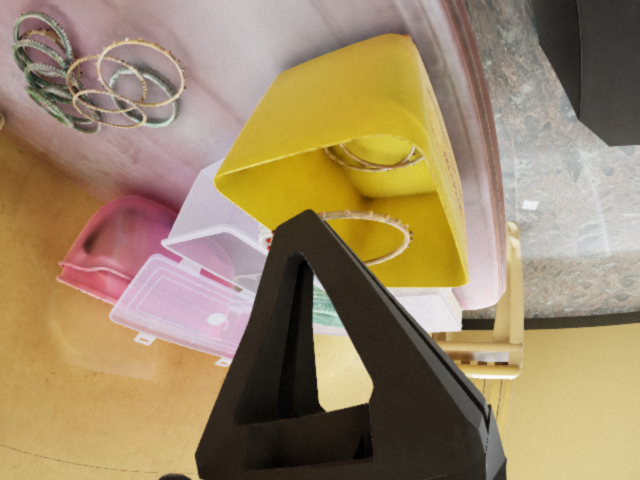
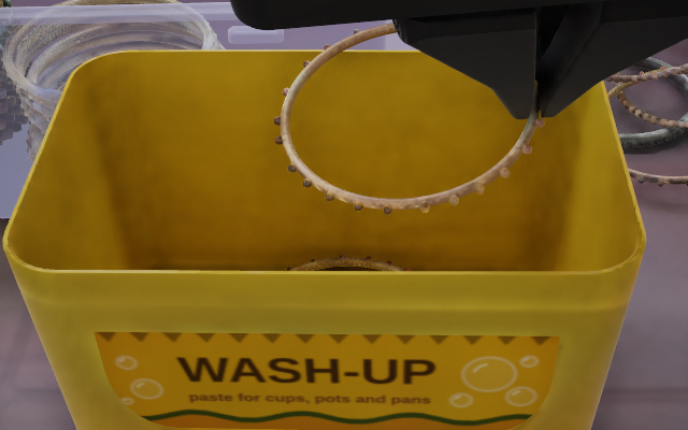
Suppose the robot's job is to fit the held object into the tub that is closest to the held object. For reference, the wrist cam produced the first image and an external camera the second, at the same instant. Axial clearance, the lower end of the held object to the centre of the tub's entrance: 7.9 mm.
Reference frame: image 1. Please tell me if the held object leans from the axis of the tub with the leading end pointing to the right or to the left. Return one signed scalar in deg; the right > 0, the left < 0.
-13.0
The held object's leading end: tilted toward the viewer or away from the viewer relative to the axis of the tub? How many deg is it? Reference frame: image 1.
Toward, 0.7°
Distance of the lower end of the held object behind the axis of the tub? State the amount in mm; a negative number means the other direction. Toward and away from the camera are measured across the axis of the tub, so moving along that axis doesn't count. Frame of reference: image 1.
-14.4
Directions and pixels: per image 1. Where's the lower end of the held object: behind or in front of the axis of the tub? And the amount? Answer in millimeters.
In front, 14.4 mm
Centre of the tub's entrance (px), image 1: (365, 243)
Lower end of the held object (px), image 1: (340, 243)
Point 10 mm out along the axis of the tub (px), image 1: (361, 264)
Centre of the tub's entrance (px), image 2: (326, 148)
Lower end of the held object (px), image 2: (408, 112)
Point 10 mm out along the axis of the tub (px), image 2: (324, 110)
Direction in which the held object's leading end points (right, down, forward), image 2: [0.16, 0.63, 0.76]
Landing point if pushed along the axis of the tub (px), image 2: (408, 142)
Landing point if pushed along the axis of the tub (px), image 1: (343, 225)
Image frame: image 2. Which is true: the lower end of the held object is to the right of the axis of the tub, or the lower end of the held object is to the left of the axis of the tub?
Right
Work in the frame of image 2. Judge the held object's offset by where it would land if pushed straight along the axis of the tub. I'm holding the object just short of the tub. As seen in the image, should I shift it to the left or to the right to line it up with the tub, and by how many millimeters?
To the left, 17.8 mm
